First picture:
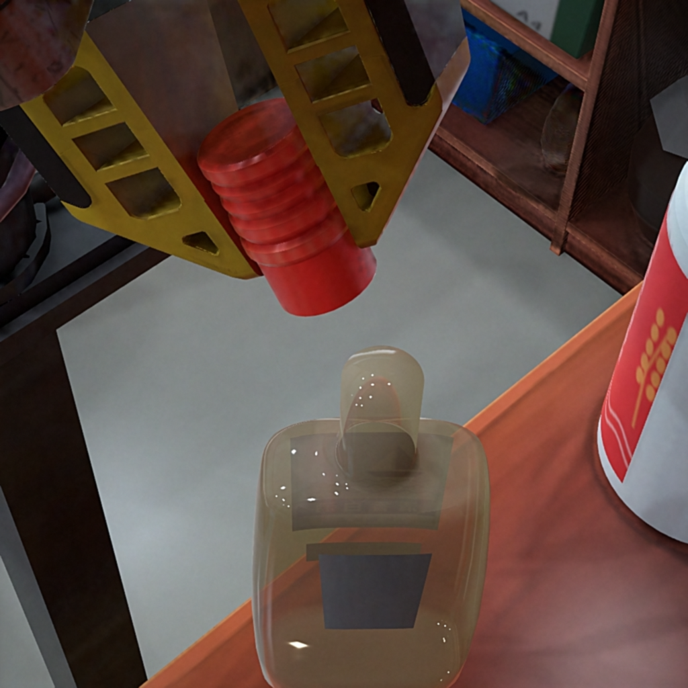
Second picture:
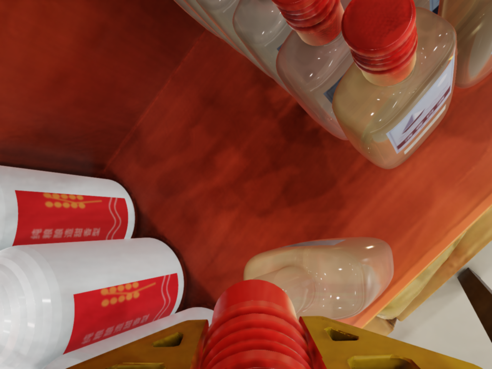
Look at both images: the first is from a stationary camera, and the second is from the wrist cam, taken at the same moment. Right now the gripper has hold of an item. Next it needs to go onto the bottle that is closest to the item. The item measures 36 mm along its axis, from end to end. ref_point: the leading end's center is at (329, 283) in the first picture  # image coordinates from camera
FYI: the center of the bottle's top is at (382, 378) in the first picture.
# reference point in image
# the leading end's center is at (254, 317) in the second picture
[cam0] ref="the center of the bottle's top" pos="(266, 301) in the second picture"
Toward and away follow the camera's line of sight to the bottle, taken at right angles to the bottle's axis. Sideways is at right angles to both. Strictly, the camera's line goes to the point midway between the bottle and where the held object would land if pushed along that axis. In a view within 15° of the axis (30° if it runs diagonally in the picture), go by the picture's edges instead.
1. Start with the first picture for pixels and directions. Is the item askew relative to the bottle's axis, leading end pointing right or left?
Right

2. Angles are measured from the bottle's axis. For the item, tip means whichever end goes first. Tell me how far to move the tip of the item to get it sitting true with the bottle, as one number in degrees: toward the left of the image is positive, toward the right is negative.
25°

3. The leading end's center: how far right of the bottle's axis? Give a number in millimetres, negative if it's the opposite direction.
-12.2

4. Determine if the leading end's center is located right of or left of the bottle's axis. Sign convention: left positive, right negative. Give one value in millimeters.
12.2

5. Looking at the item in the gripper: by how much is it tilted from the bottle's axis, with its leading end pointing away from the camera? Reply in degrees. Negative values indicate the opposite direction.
-15

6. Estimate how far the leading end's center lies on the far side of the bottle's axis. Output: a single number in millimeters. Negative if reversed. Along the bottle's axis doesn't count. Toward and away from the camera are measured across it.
-4.1

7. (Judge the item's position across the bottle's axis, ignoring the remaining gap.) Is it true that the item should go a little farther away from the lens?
Yes
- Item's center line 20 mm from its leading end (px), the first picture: (287, 202)
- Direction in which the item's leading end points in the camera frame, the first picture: [0.38, 0.73, 0.57]
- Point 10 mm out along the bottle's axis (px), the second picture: (254, 307)
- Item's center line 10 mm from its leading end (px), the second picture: (255, 338)
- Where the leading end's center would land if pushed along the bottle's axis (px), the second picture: (299, 292)
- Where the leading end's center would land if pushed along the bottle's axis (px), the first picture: (326, 391)

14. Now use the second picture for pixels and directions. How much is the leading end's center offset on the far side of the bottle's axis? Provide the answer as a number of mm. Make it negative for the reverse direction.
-12.6
